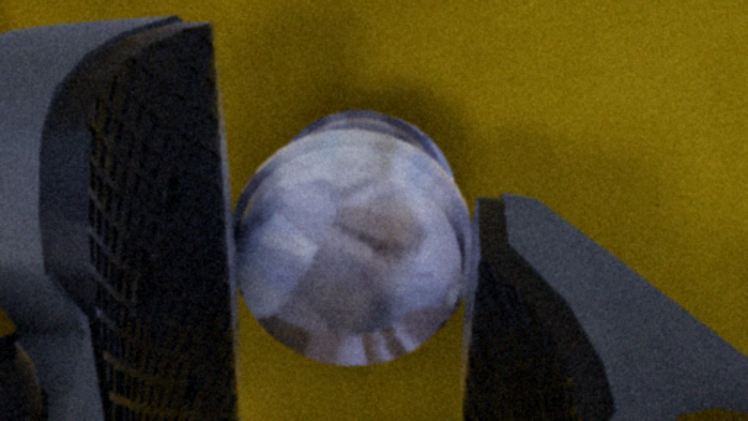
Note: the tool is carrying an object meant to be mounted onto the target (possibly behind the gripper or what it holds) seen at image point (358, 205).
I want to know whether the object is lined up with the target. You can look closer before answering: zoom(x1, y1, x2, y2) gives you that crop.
zoom(110, 30, 500, 420)
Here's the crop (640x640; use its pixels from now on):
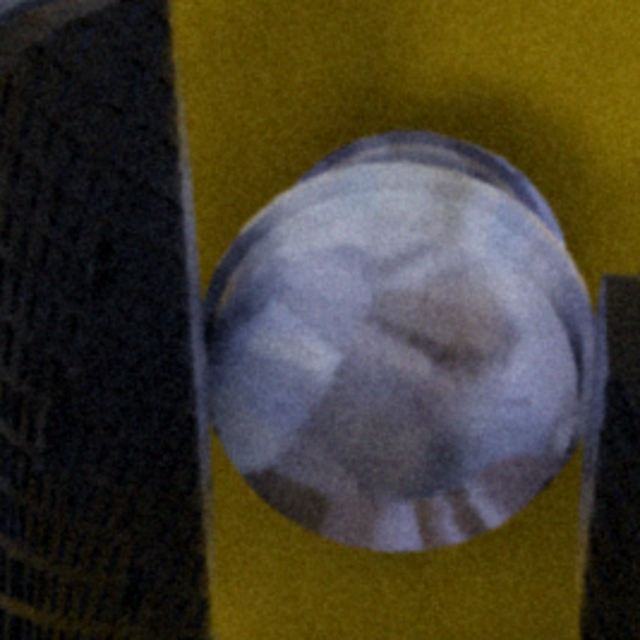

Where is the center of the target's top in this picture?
[408, 288]

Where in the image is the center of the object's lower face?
[399, 348]

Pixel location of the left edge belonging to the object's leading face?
[203, 343]

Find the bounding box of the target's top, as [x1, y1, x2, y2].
[270, 149, 544, 422]

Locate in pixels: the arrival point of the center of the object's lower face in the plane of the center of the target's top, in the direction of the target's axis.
[411, 288]

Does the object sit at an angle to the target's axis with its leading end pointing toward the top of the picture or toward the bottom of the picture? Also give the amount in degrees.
15.1° up

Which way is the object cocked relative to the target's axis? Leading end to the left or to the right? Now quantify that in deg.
2.5° right

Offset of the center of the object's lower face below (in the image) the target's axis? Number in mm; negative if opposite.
0.1

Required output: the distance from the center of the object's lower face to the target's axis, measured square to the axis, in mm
0.3
